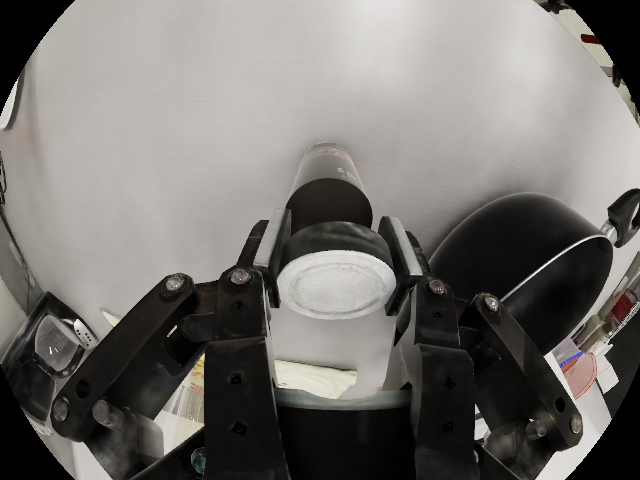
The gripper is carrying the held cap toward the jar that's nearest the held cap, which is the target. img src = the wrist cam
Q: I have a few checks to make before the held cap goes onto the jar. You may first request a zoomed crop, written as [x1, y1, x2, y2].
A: [230, 140, 430, 340]
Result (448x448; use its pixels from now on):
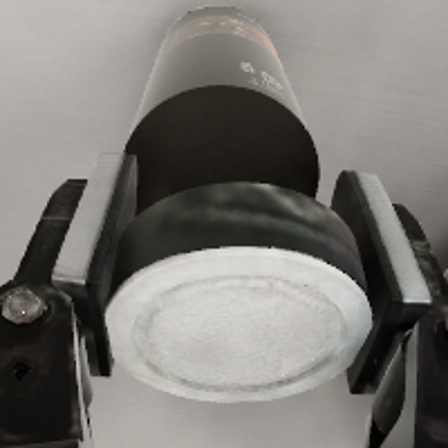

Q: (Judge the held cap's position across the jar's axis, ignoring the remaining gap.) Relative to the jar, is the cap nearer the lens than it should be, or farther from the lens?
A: Farther

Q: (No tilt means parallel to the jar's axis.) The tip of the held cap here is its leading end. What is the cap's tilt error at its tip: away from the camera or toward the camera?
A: The tip is off by 11° toward the camera.

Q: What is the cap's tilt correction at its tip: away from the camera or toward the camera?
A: The tip needs 11° away from the camera.
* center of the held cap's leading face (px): (236, 277)
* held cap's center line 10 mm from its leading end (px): (237, 328)
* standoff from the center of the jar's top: 26.3 mm
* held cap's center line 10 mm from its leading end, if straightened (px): (238, 319)
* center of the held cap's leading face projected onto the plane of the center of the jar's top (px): (231, 195)
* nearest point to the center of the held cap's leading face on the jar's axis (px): (222, 260)
